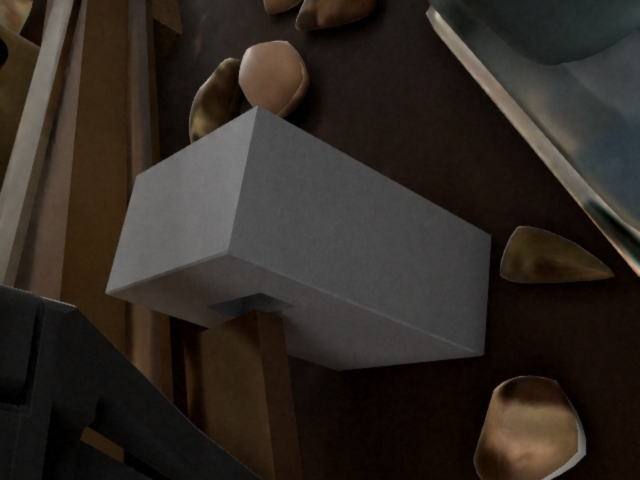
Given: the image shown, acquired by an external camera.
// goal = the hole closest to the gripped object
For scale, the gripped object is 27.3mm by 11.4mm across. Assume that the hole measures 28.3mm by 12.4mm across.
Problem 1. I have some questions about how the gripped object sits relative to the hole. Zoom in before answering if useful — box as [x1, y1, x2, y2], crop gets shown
[150, 220, 410, 480]
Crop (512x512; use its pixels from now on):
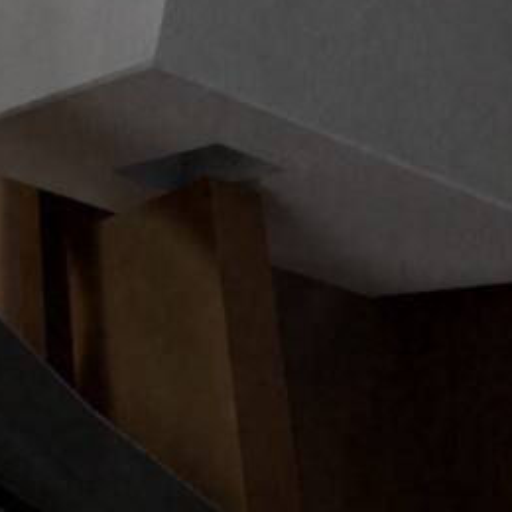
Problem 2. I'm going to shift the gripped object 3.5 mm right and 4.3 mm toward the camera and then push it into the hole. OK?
No. Swing the gripped object's tail end 15.7° left and 7.4° away from the camera, pivoting on its leading end. Turn it 13.6° counterclockwise, as seen from its tail end. Then make that move, and guide it straight in.
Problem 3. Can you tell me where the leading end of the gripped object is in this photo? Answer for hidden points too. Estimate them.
(161, 214)
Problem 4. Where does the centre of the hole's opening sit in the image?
(195, 170)
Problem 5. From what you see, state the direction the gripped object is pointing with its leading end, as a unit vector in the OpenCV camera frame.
[-0.15, -0.88, 0.45]
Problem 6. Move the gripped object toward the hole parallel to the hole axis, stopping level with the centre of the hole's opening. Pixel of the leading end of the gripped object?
(169, 174)
